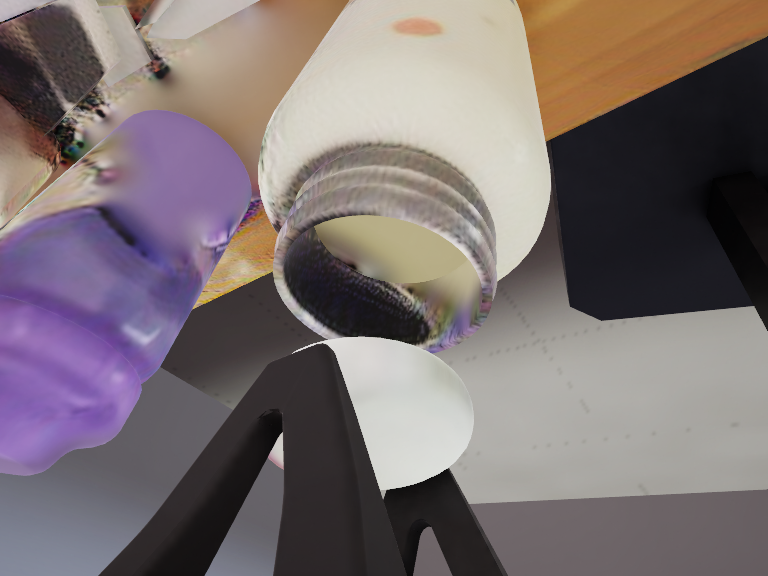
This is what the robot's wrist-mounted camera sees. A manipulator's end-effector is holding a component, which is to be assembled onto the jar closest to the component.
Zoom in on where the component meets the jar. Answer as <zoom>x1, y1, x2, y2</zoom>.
<zoom>240, 110, 620, 490</zoom>
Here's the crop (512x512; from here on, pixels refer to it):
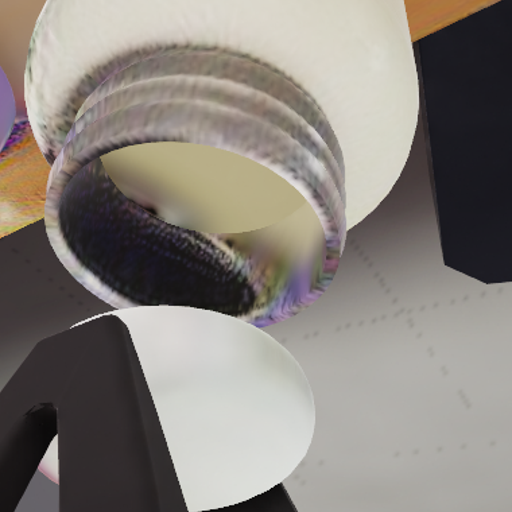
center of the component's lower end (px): (167, 382)
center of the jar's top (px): (189, 249)
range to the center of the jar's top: 9.4 cm
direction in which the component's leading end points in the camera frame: [0.00, -0.68, 0.73]
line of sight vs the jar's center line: 50 deg
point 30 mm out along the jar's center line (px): (151, 426)
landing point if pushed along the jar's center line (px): (177, 335)
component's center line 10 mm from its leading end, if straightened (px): (157, 434)
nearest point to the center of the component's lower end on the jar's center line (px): (178, 300)
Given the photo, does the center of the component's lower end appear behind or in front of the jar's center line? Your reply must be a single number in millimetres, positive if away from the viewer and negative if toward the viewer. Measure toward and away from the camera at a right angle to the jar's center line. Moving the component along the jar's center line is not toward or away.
26
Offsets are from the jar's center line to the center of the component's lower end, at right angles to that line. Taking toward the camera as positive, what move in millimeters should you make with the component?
26 mm
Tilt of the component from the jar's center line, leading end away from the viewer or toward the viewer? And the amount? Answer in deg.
away, 7 deg
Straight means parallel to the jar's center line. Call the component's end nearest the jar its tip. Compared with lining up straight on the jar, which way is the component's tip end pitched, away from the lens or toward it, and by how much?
Away from the lens, 7°
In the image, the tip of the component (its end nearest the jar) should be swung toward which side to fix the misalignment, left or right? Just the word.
right
